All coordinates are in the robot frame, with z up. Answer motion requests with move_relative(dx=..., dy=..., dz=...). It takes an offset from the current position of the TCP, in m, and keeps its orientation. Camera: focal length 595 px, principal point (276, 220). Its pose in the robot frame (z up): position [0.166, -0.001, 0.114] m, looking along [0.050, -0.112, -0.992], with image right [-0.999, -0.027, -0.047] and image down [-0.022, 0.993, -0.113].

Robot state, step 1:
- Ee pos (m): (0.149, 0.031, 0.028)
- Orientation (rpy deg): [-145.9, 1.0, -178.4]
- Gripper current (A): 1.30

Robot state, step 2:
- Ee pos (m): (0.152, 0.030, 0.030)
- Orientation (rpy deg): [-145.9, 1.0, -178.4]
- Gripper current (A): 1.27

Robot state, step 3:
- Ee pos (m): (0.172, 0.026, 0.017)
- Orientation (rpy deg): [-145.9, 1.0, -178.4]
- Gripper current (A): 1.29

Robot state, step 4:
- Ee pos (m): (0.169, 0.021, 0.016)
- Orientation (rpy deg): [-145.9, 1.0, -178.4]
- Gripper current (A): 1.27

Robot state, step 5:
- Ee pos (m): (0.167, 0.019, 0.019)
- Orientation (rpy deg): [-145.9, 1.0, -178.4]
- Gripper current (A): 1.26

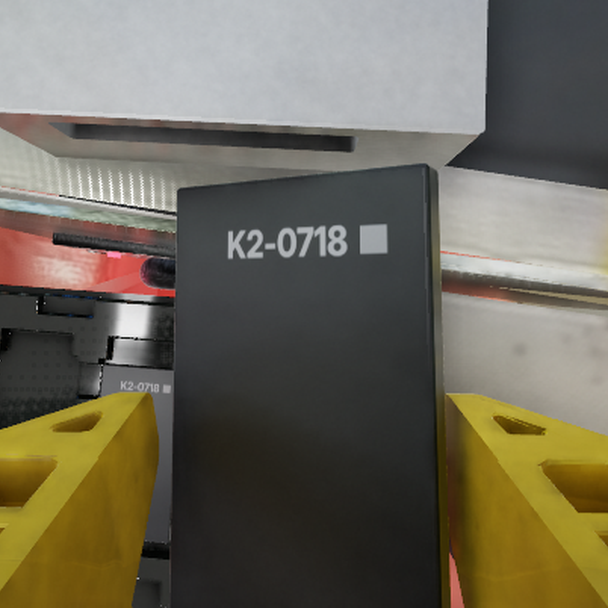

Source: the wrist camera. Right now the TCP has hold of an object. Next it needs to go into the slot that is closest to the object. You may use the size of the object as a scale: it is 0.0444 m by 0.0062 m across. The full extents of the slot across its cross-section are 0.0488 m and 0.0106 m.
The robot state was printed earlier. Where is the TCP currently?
(0.167, 0.019, 0.019)
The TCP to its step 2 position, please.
move_relative(dx=-0.015, dy=0.011, dz=0.011)
